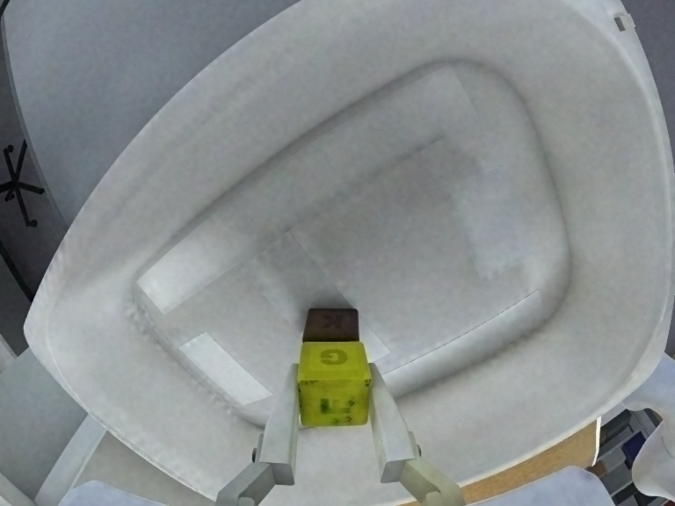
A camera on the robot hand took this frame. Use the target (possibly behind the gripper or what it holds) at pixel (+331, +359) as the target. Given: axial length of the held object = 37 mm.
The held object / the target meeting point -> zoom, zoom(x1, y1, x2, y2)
zoom(240, 290, 390, 440)
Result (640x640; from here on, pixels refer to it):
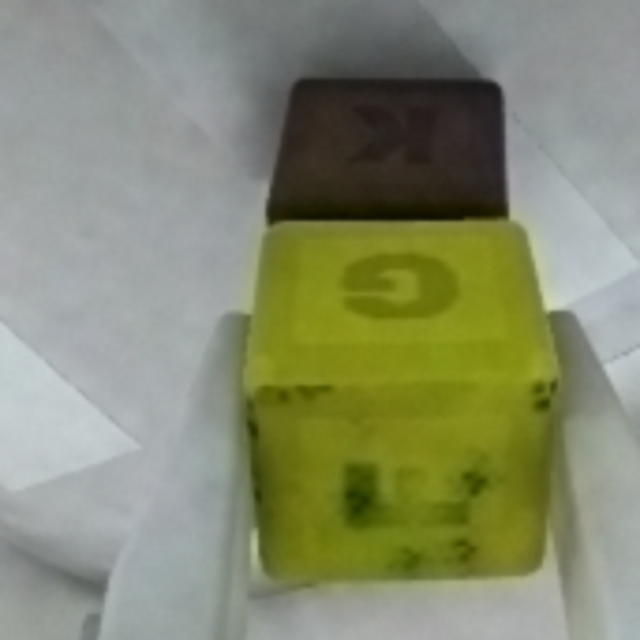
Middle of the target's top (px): [387, 298]
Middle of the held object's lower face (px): [394, 321]
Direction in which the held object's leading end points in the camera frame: [-0.04, -0.24, 0.97]
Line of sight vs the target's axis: 44°
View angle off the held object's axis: 35°
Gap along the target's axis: 12.6 mm
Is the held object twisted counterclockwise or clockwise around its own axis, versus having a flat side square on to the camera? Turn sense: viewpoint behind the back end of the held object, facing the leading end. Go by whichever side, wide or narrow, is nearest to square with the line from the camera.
Clockwise
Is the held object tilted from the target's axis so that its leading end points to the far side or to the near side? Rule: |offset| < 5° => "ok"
Far side
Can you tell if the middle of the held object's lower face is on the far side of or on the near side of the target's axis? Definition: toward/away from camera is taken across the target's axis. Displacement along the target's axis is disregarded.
Near side
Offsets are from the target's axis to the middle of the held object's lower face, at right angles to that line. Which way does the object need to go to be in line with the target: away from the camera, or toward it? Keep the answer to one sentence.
It needs to go away from the camera.
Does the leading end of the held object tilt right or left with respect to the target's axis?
Left
